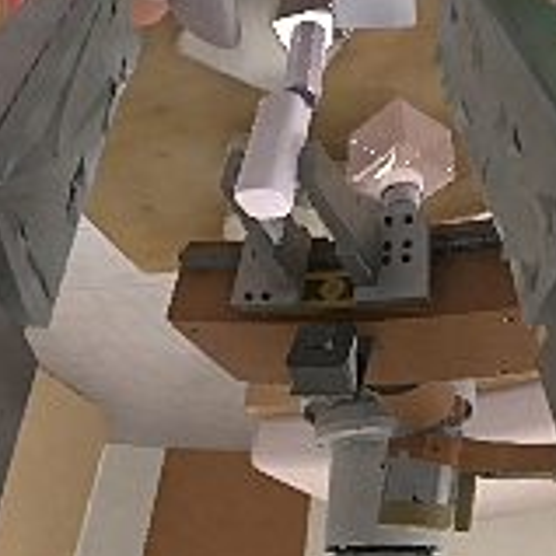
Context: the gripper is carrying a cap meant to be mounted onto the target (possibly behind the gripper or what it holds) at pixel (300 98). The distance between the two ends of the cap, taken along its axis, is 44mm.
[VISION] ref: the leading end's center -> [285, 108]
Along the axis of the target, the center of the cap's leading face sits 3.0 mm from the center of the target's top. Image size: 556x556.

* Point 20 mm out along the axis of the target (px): [295, 138]
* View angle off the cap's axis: 47°
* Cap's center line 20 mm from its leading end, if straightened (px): [279, 148]
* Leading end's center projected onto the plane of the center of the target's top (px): [286, 102]

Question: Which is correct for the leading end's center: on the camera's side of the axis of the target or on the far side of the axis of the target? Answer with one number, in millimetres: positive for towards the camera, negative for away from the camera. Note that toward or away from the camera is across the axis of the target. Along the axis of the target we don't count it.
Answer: -3
